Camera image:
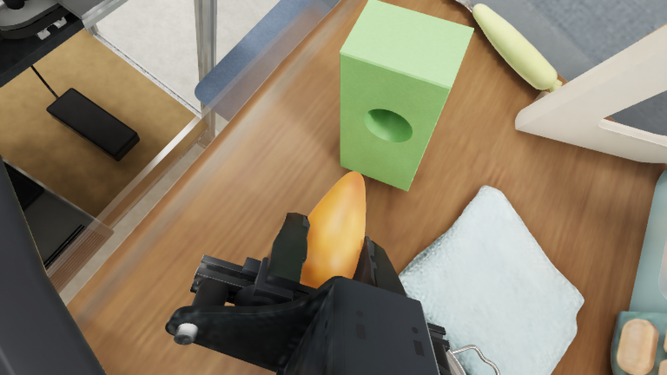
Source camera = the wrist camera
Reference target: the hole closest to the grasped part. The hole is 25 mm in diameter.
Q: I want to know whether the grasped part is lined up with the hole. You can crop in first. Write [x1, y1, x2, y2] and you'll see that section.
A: [230, 100, 470, 340]
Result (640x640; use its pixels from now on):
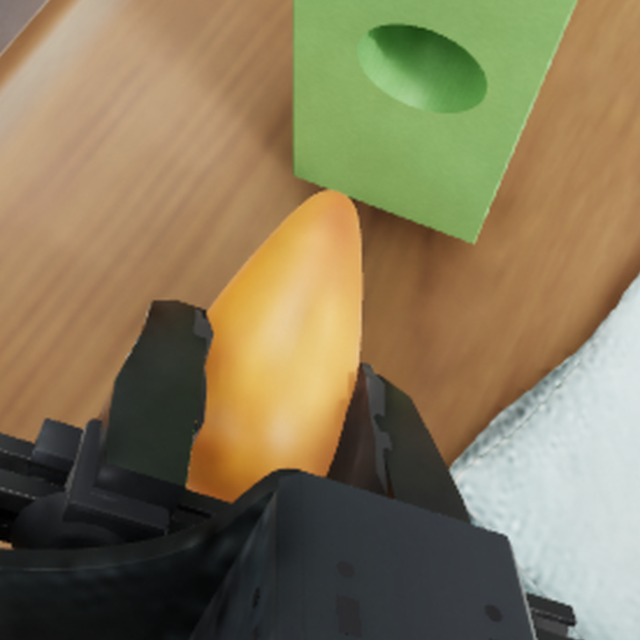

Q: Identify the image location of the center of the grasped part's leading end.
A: [339, 192]

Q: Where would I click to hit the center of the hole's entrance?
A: [420, 70]

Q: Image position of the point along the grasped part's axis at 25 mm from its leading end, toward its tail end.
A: [290, 319]

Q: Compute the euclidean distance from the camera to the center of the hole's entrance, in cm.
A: 18.3 cm

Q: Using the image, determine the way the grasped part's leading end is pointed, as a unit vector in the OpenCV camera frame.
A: [0.36, -0.92, 0.18]

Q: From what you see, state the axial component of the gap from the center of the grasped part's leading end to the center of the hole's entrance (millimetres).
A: 25.1

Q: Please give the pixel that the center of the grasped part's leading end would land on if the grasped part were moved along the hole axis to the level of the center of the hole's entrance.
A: [389, 84]

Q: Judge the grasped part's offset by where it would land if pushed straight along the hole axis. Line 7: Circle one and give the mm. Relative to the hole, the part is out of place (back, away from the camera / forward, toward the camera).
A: Back, away from the camera, 8.5 mm

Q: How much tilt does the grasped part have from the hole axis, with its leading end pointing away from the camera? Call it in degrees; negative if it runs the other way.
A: -12

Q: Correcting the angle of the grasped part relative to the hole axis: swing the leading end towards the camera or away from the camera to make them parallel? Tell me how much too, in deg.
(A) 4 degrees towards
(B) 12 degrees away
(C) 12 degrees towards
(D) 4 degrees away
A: B

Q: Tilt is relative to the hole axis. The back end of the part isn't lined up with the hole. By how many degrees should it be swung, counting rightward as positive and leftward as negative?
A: -3°
